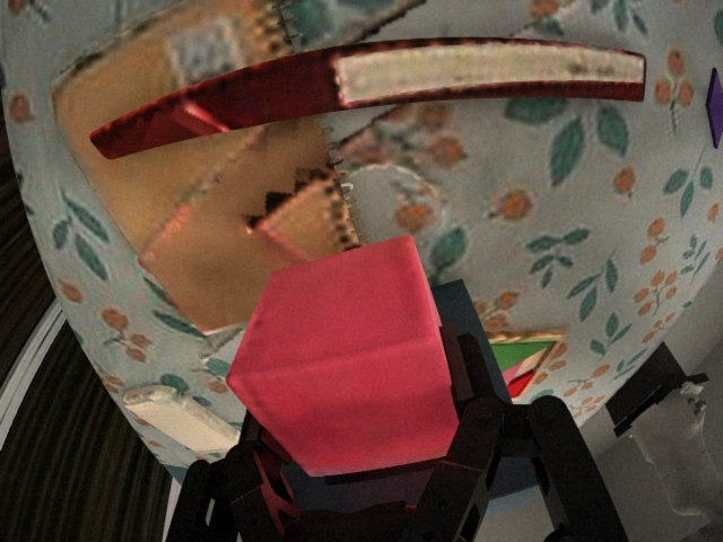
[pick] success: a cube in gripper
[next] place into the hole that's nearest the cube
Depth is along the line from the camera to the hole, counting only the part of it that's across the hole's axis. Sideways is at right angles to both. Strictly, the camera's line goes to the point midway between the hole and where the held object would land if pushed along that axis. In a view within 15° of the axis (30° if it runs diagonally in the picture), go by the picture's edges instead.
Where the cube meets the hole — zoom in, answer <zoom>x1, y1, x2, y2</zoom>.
<zoom>210, 142, 610, 542</zoom>
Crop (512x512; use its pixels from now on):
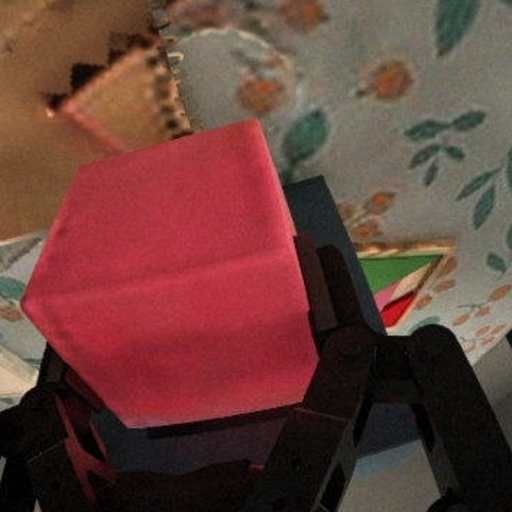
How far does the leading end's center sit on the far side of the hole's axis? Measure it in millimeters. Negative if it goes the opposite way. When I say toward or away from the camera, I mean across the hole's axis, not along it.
-10.6
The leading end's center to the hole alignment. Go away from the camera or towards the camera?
away
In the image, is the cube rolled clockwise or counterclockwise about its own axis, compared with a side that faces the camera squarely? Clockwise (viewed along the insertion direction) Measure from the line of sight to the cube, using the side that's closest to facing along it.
clockwise
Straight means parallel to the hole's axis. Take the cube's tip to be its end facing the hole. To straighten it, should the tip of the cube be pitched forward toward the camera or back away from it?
The tip should be pitched back away from the camera.
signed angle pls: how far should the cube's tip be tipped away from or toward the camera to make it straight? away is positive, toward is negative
+9.4°
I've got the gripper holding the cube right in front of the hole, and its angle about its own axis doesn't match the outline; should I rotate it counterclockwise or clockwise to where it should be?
Rotate it 1.7° counterclockwise.
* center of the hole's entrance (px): (223, 353)
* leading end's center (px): (225, 336)
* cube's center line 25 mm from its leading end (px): (205, 294)
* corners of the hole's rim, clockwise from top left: (145, 305), (288, 271), (322, 408), (147, 440)
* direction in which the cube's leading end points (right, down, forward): [0.31, 0.83, 0.47]
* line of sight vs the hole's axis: 29.1°
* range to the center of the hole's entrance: 20.7 cm
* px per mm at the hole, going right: 2.2
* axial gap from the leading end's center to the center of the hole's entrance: 30.5 mm
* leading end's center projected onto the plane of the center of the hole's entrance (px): (241, 367)
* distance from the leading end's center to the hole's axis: 11.4 mm
